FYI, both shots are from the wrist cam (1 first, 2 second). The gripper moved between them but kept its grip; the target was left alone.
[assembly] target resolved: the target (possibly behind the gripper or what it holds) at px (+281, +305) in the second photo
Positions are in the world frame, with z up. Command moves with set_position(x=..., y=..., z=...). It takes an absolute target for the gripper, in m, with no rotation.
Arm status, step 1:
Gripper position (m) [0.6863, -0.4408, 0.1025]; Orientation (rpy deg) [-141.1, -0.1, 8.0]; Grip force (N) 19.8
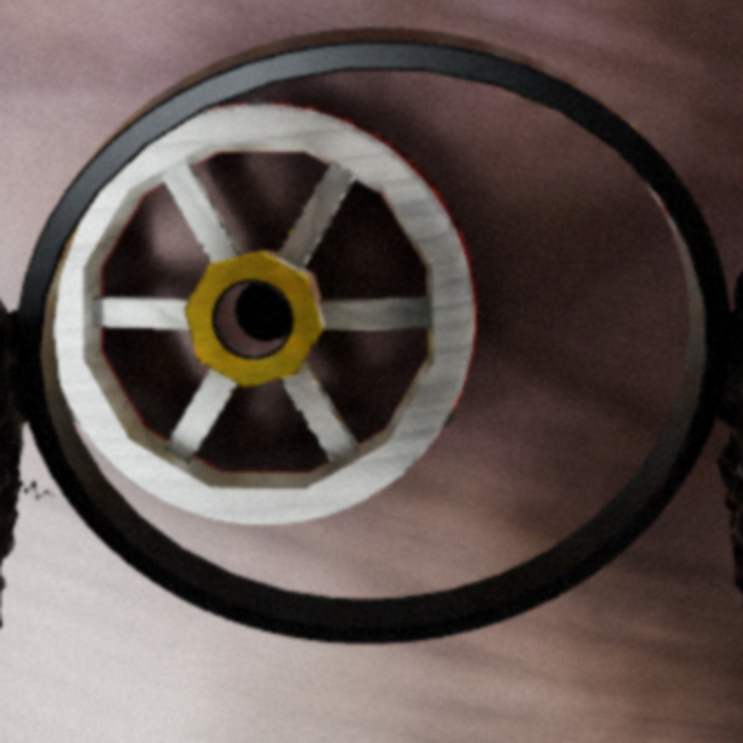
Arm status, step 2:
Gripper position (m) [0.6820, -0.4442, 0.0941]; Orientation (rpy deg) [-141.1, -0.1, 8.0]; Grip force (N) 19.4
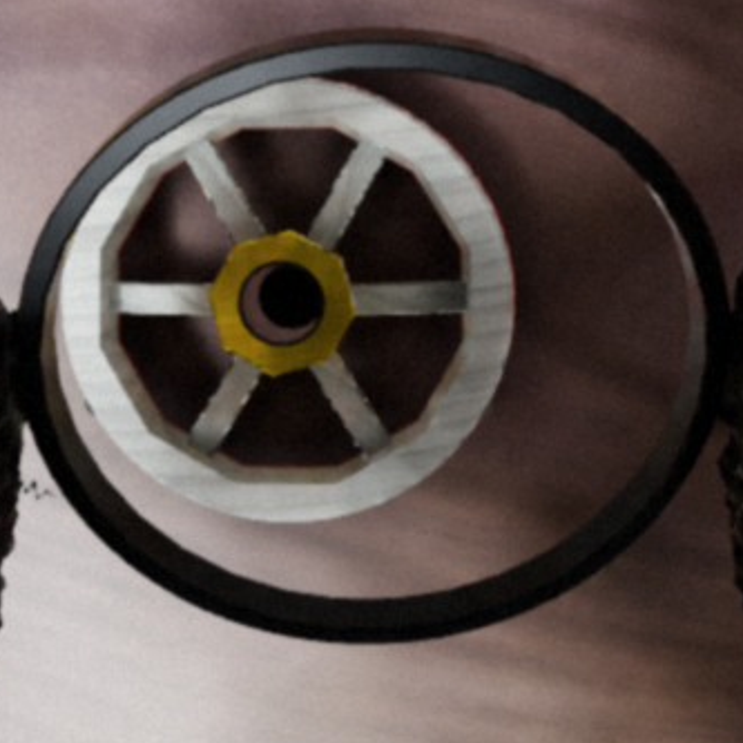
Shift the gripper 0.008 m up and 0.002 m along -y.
set_position(x=0.6820, y=-0.4462, z=0.1021)

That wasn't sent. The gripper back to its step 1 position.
set_position(x=0.6863, y=-0.4408, z=0.1025)

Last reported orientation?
[-141.1, -0.1, 8.0]
